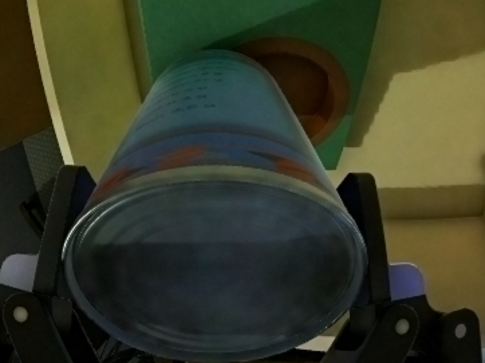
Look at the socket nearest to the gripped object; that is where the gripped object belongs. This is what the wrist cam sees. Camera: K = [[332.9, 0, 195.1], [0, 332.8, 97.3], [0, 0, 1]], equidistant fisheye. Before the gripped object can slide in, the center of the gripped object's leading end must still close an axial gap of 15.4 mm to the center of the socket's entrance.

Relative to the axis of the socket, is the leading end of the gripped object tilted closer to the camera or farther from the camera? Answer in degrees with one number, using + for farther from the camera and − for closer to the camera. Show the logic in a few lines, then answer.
If it were straight, the gripped object would be seen about 41° from end-on
It's seen about 23° from end-on
Its tail end leans 41 - 23 = 18° closer to the camera, so its leading end points farther from the camera
So: 18
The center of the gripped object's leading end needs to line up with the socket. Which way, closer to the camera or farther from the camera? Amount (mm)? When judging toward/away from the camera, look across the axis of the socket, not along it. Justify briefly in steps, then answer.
Leading end at (215, 117), socket at (273, 108)
Gap along the axis ≈ 15.4 mm
Pushed straight in, it lands at (215, 99)
Its miss has a component of 14.3 px closer to the camera
Scale that way ≈ 1.36 px/mm
Offset = 14.3 / 1.36 = 10.5 mm
So: farther, 10.5 mm
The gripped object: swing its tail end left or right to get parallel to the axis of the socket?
left
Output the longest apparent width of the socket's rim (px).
127 px
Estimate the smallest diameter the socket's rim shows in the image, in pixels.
98 px
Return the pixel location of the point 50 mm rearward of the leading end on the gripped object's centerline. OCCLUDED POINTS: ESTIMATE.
(215, 167)
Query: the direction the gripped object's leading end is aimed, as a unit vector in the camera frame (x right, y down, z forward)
[0.06, -0.33, 0.94]
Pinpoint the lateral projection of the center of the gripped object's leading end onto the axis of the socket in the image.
(276, 126)
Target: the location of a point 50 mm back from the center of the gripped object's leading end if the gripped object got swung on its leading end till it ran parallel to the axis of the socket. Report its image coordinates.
(214, 195)
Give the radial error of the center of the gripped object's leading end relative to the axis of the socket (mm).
33.9 mm
